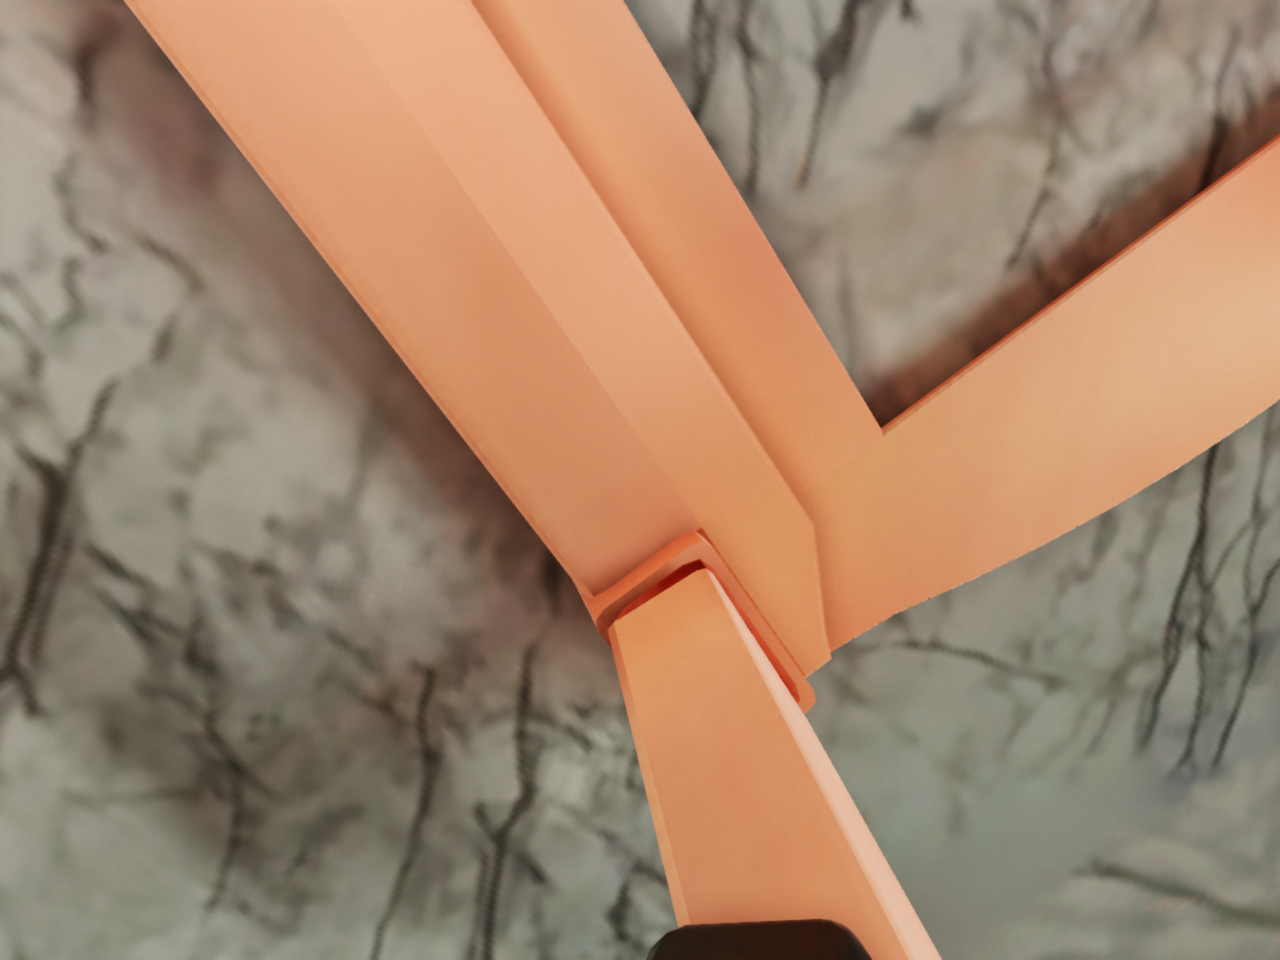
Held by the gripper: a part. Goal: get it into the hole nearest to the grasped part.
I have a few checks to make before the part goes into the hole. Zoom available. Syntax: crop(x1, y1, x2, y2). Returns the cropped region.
crop(500, 350, 1110, 960)
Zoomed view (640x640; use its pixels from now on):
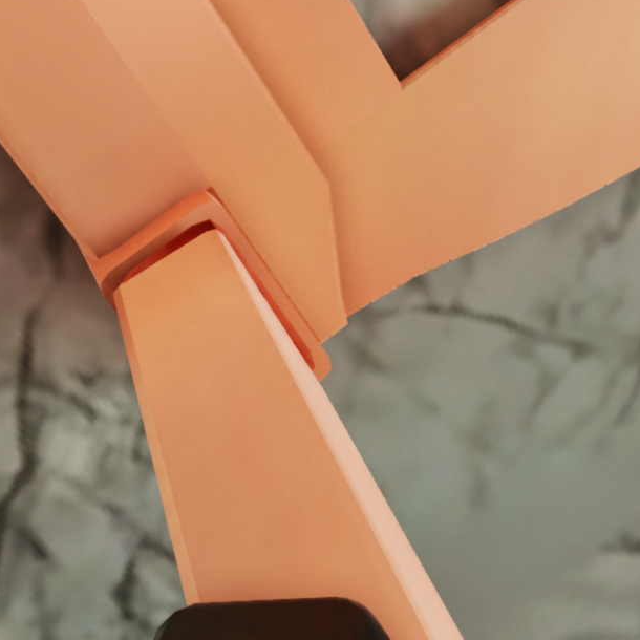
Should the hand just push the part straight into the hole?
No. Swing the part's back end 7° right, pivoting on its leading end. Twist it 2° counterclockwise, as seen from its back end. Move the part 2.6 mm right and 1.1 mm toward the bottom of the picture. Then slide it straight in.
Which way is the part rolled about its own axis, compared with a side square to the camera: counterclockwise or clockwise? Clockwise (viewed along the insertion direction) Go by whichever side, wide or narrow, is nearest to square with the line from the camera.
Counterclockwise
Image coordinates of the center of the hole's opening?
[220, 327]
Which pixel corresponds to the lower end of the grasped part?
[221, 346]
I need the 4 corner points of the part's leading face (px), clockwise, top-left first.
[108, 292], [216, 224], [328, 397], [225, 461]
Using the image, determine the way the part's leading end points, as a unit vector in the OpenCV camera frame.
[-0.12, -0.27, 0.96]
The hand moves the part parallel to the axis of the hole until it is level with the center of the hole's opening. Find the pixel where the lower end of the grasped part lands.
[205, 323]
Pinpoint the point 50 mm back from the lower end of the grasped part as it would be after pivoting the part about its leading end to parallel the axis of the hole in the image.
[345, 529]
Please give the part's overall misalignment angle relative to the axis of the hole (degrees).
7°
